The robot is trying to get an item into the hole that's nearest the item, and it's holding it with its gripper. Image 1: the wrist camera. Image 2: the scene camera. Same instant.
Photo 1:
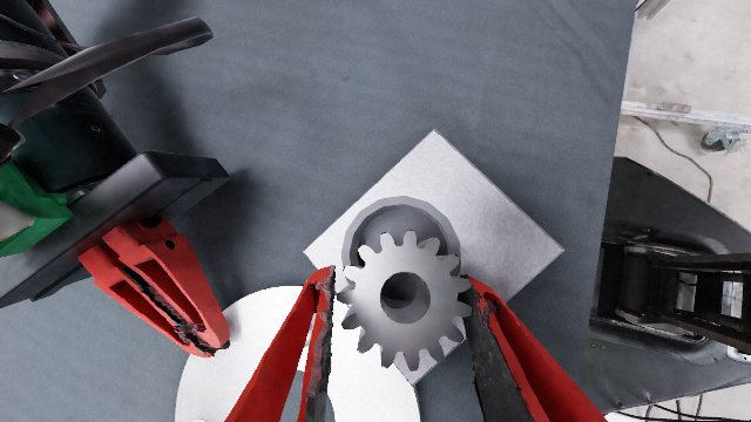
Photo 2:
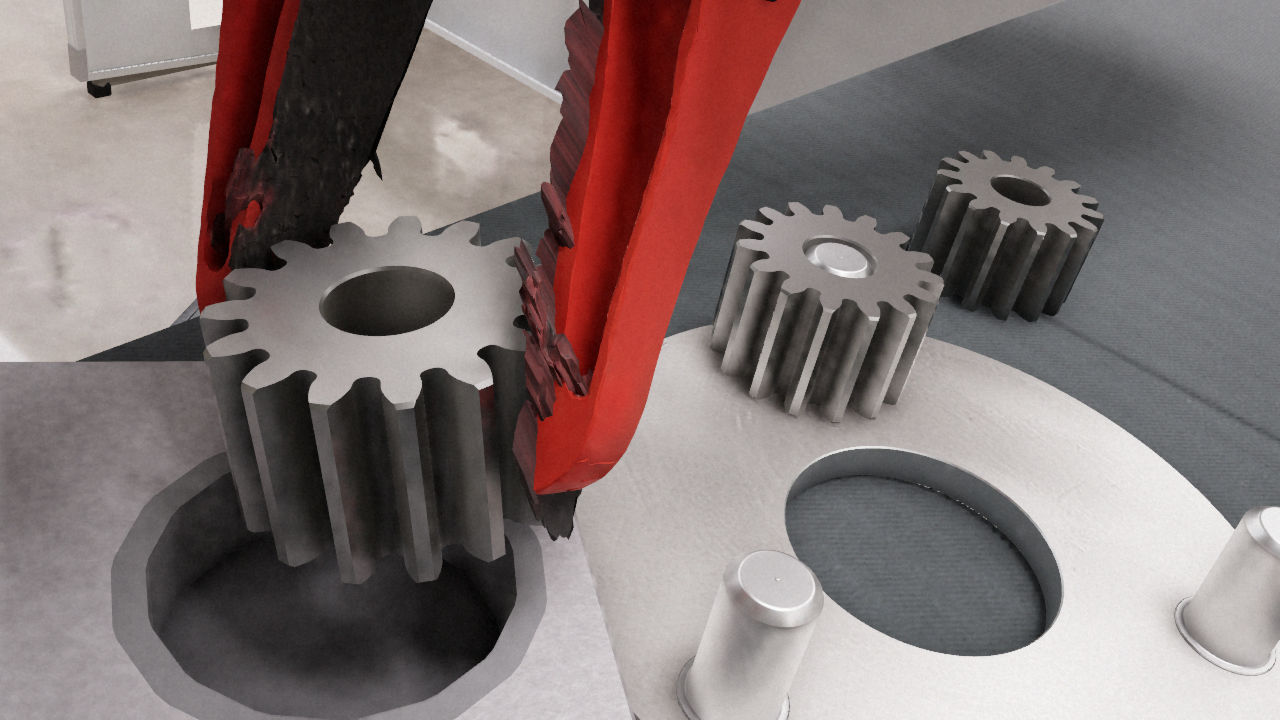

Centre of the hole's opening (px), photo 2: [338, 568]
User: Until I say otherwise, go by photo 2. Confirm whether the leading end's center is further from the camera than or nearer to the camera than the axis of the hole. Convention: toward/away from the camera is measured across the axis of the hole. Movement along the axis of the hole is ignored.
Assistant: Further
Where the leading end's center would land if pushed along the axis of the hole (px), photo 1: [399, 286]
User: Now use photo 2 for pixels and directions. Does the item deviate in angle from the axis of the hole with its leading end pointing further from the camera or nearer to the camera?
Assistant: Nearer
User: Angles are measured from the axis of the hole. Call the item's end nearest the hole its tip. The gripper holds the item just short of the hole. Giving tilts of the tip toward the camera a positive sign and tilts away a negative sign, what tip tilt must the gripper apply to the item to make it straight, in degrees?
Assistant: -3°
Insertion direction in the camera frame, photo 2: [-0.19, 0.79, 0.58]
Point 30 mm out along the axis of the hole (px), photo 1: [392, 257]
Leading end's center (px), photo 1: [397, 289]
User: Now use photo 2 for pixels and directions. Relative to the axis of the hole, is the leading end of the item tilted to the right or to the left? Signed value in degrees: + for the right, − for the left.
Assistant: 10
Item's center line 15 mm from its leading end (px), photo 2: [396, 373]
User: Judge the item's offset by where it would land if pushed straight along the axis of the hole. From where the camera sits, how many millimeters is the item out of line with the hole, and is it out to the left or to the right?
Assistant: 8 mm, to the right
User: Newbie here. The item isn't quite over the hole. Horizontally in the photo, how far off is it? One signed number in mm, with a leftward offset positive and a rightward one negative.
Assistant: -8 mm
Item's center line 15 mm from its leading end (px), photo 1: [401, 293]
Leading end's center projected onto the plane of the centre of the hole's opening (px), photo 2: [405, 509]
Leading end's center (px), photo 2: [409, 468]
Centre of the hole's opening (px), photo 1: [399, 254]
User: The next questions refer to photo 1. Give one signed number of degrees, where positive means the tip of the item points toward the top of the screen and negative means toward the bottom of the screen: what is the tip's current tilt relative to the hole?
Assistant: -3
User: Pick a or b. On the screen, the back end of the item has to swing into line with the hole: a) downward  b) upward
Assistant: a
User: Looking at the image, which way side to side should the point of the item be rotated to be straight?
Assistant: Right
